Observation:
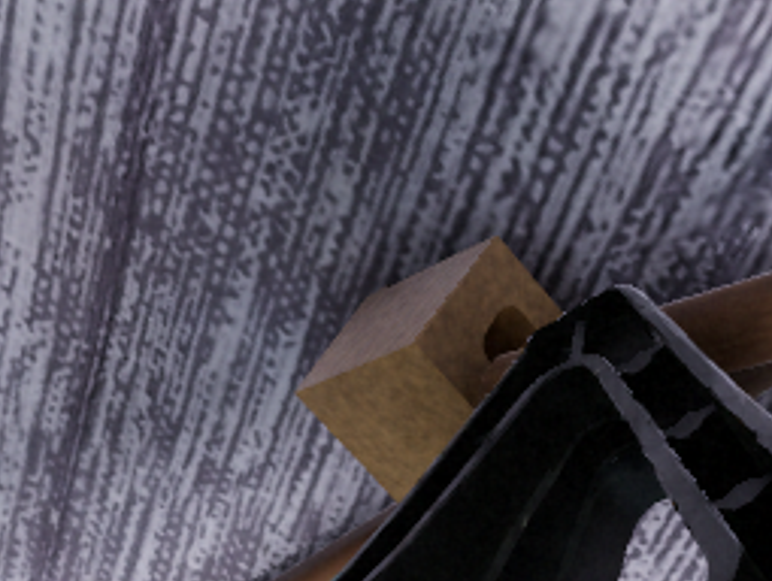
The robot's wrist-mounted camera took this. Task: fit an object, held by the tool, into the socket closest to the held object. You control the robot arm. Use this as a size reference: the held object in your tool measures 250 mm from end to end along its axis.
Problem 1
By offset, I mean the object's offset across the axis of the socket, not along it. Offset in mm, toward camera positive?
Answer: 7 mm
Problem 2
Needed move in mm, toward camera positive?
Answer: -7 mm
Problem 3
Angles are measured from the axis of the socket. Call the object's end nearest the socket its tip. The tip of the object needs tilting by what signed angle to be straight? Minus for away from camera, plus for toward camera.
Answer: -7°
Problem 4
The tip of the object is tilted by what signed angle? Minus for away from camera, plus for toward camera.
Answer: +7°
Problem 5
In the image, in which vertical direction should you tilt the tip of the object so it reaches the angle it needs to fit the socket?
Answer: Down
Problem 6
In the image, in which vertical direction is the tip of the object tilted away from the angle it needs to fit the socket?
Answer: Up
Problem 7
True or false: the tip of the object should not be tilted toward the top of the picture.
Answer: True
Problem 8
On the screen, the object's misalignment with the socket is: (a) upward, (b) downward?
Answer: (b) downward
